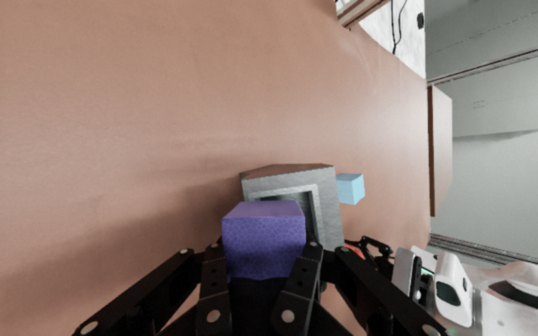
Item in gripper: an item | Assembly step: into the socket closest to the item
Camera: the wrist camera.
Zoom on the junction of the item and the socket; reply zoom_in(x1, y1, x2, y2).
zoom_in(180, 146, 370, 336)
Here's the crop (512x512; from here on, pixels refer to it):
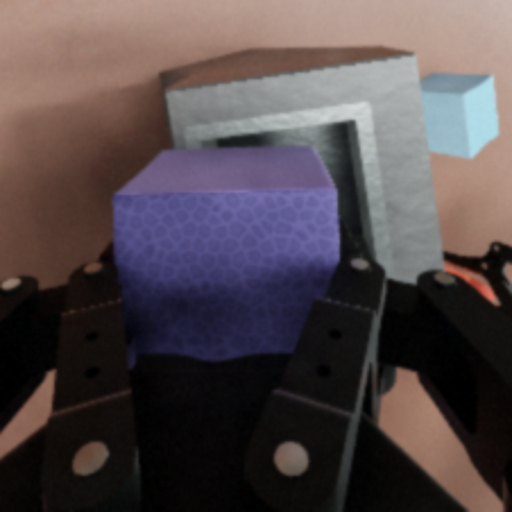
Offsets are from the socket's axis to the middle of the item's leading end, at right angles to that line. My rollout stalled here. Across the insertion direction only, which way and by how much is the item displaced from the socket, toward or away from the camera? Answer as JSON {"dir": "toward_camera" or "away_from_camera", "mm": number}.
{"dir": "away_from_camera", "mm": 7.8}
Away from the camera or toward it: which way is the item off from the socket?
away
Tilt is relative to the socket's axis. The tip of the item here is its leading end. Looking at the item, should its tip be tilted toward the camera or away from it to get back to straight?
toward
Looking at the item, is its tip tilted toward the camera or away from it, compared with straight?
away
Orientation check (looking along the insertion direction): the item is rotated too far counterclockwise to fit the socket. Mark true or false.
False
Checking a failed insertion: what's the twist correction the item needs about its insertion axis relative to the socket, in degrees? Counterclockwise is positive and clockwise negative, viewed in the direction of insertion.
6°
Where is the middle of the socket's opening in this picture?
(288, 206)
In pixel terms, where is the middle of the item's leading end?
(239, 224)
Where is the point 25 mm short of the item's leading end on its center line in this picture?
(235, 250)
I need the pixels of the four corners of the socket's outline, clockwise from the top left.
(200, 140), (356, 119), (378, 274), (224, 289)
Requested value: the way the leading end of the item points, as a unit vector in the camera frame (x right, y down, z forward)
[0.05, 0.02, 1.00]
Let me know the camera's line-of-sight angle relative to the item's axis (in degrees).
20
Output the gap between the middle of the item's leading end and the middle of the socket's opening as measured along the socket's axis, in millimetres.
4.4
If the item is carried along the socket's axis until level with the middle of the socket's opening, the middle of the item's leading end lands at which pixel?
(240, 219)
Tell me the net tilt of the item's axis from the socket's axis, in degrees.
6
